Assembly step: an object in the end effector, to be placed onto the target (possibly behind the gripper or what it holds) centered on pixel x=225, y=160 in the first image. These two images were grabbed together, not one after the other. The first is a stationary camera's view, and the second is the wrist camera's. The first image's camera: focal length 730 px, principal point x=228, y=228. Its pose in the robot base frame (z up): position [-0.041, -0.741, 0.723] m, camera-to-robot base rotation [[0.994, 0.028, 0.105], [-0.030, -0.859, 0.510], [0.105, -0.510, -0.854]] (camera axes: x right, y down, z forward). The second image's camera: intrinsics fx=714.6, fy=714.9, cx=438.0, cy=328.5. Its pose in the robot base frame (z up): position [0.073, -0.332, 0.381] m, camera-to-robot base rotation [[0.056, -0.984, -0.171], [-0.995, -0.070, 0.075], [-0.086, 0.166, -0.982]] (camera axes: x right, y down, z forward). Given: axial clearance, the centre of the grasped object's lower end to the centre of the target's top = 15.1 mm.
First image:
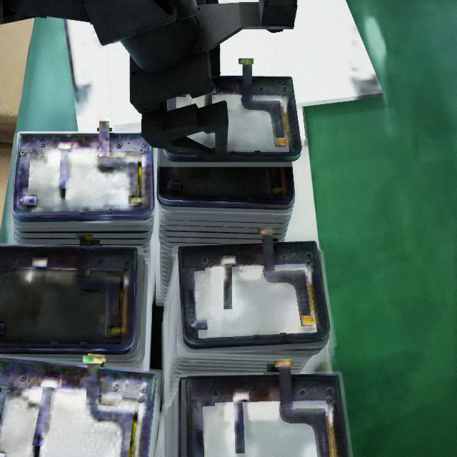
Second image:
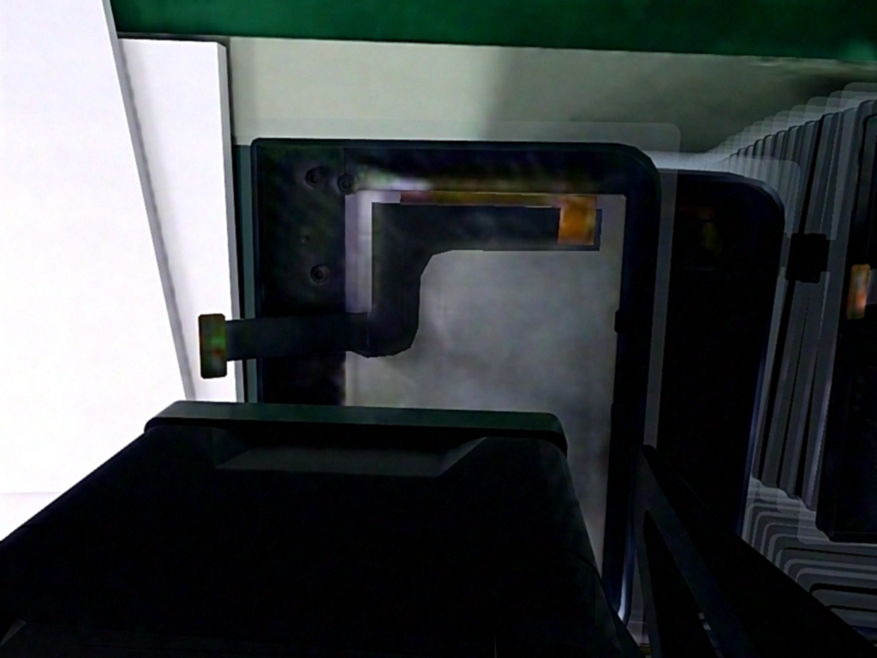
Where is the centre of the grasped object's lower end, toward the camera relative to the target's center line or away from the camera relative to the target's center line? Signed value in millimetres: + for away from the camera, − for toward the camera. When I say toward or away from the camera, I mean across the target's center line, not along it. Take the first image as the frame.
33.6
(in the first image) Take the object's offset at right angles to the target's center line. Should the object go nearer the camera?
Yes
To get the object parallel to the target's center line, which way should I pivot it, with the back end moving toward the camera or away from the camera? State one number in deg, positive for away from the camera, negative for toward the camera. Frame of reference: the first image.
1.3
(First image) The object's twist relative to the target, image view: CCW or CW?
CCW
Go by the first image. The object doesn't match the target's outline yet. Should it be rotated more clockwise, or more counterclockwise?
It should be rotated more clockwise.
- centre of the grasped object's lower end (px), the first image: x=230, y=120
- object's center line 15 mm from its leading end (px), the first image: x=231, y=109
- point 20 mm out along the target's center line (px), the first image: x=228, y=147
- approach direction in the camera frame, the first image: [-0.11, 0.51, 0.85]
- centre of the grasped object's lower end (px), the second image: x=449, y=397
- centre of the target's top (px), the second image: x=580, y=404
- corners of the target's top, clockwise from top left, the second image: x=419, y=158, x=792, y=177, x=729, y=632, x=397, y=599
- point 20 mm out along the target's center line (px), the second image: x=589, y=426
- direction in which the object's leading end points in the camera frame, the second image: [0.07, -0.18, 0.98]
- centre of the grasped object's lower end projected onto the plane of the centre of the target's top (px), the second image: x=453, y=382
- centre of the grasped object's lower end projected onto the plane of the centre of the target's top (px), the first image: x=228, y=131
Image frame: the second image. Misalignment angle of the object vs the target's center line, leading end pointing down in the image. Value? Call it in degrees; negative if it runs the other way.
-0.8
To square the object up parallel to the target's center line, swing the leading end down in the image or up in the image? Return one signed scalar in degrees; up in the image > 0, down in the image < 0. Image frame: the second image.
-0.8
